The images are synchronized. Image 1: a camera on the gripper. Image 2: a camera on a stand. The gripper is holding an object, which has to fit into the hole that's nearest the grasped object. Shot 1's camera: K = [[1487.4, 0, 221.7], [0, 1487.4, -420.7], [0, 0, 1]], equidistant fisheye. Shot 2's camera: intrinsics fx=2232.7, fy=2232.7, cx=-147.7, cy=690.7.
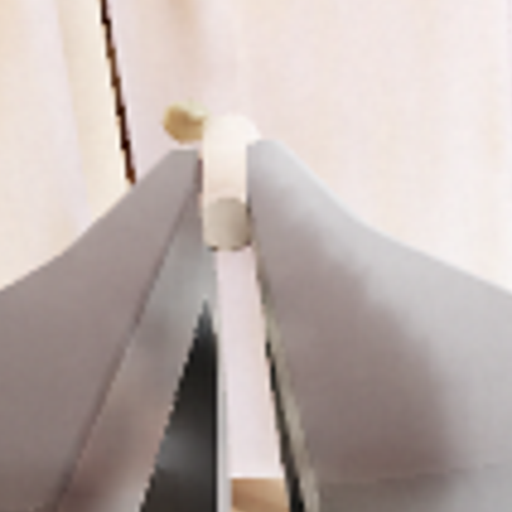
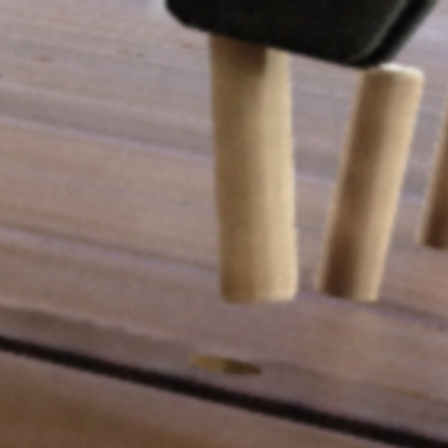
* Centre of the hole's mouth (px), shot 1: x=187, y=121
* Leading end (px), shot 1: x=231, y=138
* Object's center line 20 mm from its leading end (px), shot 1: x=228, y=191
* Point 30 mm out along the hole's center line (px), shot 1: x=158, y=284
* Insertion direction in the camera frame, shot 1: [0.06, -0.14, 0.99]
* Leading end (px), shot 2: x=258, y=301
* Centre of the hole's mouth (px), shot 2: x=225, y=365
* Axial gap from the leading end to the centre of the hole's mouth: 4.1 mm
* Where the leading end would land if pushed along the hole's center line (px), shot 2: x=247, y=356
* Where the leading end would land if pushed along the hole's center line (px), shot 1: x=233, y=119

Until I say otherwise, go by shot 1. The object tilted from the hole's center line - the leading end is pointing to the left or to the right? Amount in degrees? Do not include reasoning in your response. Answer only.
0.4 degrees left

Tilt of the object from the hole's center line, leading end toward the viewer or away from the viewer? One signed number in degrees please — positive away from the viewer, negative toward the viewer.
16.0

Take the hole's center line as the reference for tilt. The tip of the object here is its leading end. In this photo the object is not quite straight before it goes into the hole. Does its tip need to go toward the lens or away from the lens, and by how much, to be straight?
Toward the lens, 16.0°

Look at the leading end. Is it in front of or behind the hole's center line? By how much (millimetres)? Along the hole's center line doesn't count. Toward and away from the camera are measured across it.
1.0 mm in front
